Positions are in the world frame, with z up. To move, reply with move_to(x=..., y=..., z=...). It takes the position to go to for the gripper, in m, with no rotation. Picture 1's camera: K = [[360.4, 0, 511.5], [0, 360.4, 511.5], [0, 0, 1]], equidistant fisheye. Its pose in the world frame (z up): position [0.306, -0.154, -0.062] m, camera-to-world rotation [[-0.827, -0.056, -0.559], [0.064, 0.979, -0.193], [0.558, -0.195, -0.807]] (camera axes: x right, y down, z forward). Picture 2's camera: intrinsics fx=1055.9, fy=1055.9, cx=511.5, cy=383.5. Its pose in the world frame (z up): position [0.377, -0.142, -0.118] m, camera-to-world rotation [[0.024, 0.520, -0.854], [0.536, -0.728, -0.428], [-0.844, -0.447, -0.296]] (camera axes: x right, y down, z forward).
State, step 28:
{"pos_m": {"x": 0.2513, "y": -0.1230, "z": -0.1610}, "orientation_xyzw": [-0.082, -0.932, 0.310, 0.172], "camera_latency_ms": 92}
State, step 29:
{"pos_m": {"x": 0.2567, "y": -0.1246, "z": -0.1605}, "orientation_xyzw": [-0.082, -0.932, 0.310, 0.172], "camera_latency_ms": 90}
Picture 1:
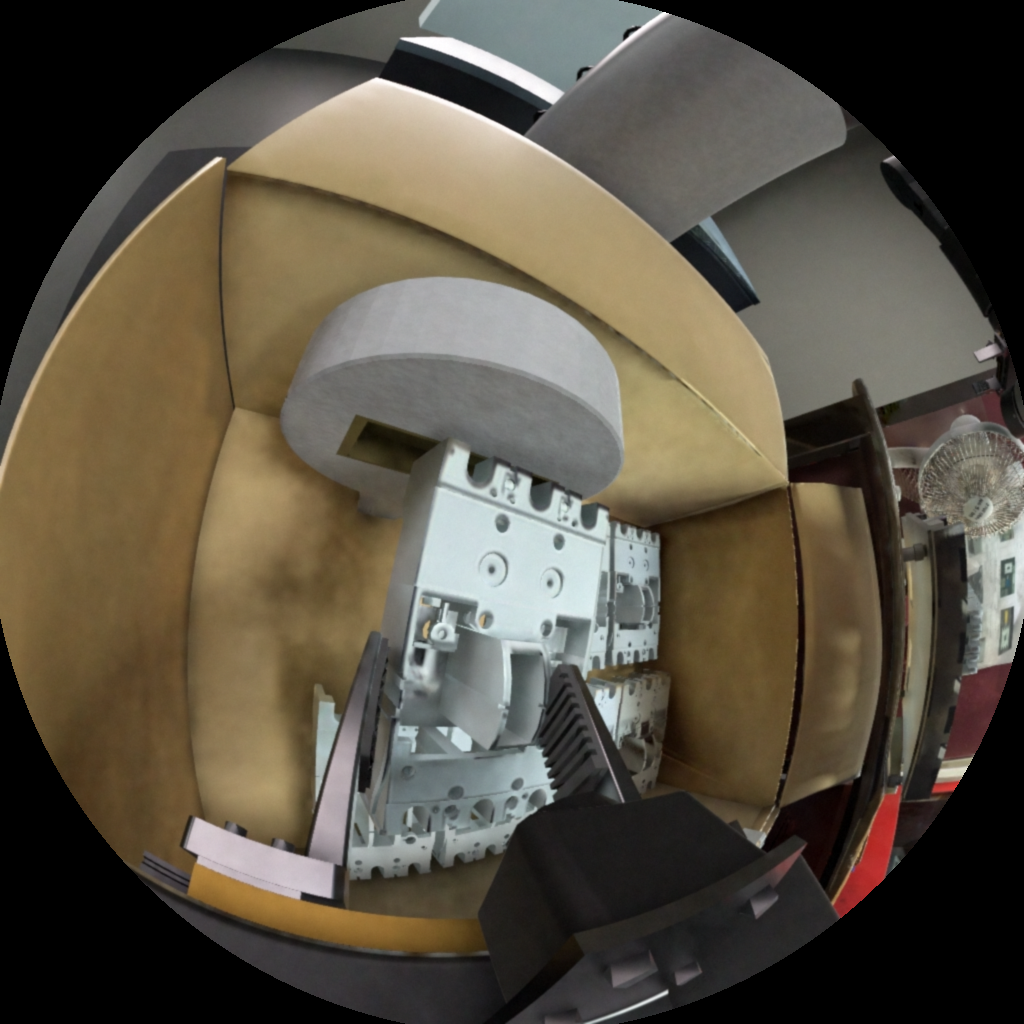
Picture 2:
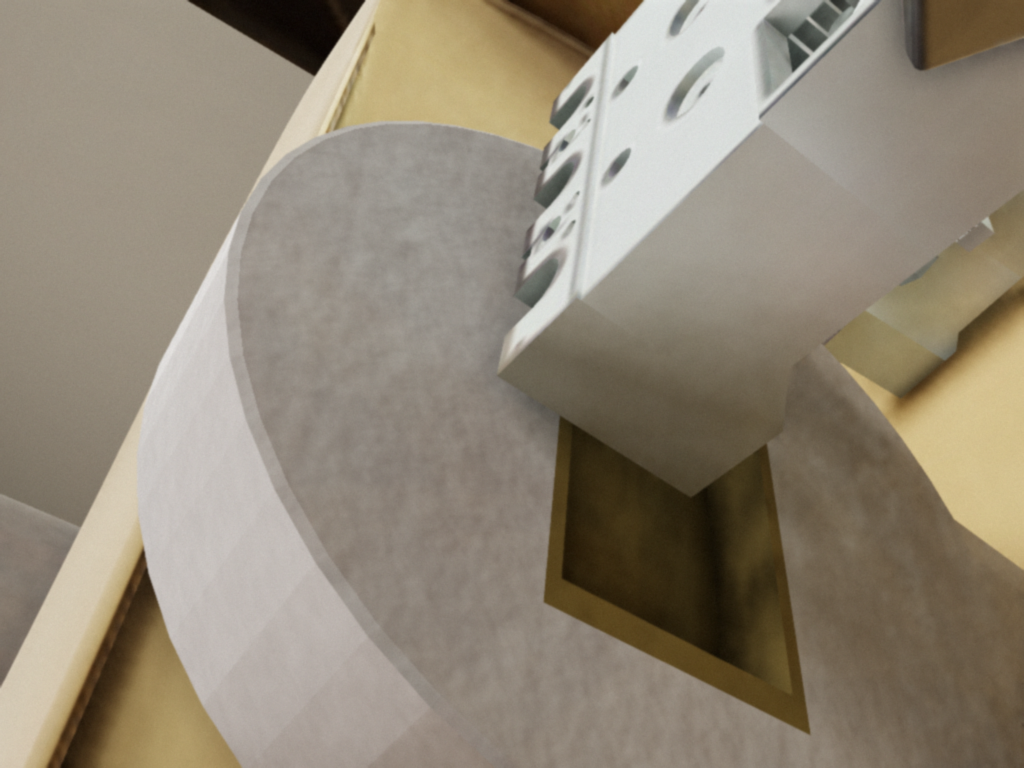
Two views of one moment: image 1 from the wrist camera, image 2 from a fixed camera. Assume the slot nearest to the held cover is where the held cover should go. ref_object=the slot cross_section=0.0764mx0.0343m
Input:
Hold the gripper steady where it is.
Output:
move_to(x=0.2567, y=-0.1246, z=-0.1605)

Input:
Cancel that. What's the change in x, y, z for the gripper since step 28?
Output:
{"x": 0.0054, "y": -0.0016, "z": 0.0005}

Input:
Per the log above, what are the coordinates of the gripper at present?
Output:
{"x": 0.2567, "y": -0.1246, "z": -0.1605}
